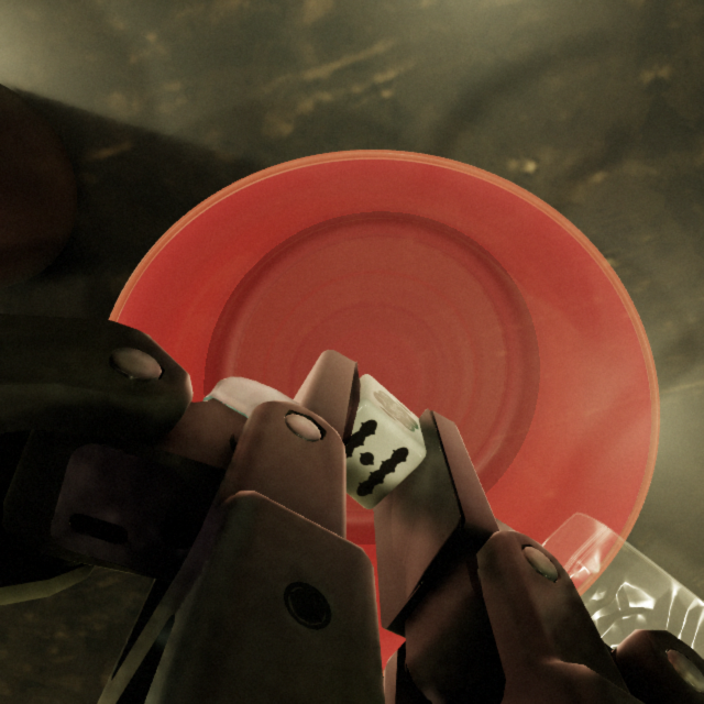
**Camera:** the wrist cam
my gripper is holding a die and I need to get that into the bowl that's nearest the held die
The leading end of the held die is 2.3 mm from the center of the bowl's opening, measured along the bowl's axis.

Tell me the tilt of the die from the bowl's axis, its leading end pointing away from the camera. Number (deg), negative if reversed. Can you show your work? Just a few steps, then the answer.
If it were straight, the die would be seen about 22° from end-on
It's seen about 23° from end-on
Its rear end leans 23 - 22 = 1° away from the camera, so its leading end points toward the camera
Final answer: -1

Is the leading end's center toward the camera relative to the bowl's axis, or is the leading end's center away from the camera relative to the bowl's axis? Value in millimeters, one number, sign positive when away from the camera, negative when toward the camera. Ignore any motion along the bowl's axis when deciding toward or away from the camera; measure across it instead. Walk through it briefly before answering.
Leading end at (368, 422), bowl at (369, 446)
Gap along the axis ≈ 2.3 mm
Pushed straight in, it lands at (368, 418)
Its miss has a component of 27.9 px toward the camera
Scale that way ≈ 4.43 px/mm
Offset = 27.9 / 4.43 = 6.3 mm
Final answer: -6.3

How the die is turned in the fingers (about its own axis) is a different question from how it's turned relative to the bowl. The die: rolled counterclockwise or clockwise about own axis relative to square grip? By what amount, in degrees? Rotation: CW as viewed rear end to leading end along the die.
clockwise, 11°

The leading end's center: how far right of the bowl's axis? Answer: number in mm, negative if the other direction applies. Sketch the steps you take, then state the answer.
Leading end at (368, 422), bowl at (369, 446)
Gap along the axis ≈ 2.3 mm
Pushed straight in, it lands at (368, 418)
Its miss has a component of 2.2 px left
Scale that way ≈ 4.75 px/mm
Offset = 2.2 / 4.75 = 0.5 mm
Final answer: -0.5

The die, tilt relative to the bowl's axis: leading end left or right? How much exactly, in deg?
left, 1°

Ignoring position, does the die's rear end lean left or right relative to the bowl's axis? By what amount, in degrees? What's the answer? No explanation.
right, 1°

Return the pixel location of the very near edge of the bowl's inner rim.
(377, 153)

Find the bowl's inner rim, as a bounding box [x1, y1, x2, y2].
[99, 158, 651, 670]

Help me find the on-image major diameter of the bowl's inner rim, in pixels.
555 px

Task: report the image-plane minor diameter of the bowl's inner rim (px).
509 px

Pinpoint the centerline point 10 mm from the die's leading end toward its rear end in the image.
(368, 443)

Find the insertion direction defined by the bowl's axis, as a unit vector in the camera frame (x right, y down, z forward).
[0.04, -0.24, 0.97]
